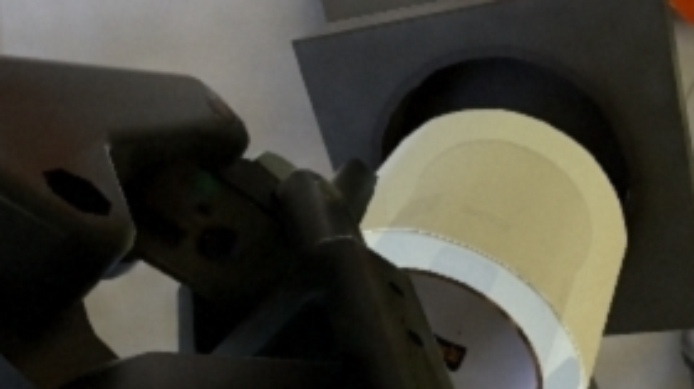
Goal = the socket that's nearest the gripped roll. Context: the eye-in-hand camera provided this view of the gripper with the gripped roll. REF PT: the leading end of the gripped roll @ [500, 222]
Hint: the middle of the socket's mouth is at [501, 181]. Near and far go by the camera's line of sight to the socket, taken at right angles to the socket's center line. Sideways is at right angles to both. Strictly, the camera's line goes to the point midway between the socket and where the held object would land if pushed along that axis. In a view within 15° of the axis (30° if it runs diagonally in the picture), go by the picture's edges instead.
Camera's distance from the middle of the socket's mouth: 19.0 cm
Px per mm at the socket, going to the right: 4.3
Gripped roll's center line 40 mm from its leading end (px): [442, 335]
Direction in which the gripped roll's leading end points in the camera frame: [0.25, -0.51, 0.82]
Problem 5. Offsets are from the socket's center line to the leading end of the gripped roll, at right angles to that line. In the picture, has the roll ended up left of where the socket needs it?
No
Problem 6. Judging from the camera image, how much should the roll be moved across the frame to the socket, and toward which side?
4.6 mm toward the left
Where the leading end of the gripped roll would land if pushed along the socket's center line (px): [507, 208]
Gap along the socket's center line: 7.4 mm
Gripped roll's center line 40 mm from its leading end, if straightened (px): [452, 314]
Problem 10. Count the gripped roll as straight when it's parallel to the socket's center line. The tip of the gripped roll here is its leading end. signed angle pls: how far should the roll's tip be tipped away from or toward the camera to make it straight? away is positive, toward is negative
+8°
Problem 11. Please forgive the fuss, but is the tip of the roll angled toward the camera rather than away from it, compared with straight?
Yes
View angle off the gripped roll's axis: 37 degrees
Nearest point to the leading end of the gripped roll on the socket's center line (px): [493, 193]
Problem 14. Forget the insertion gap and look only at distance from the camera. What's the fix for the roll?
Move it toward the camera.
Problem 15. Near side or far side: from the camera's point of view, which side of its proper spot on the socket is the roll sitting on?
Far side
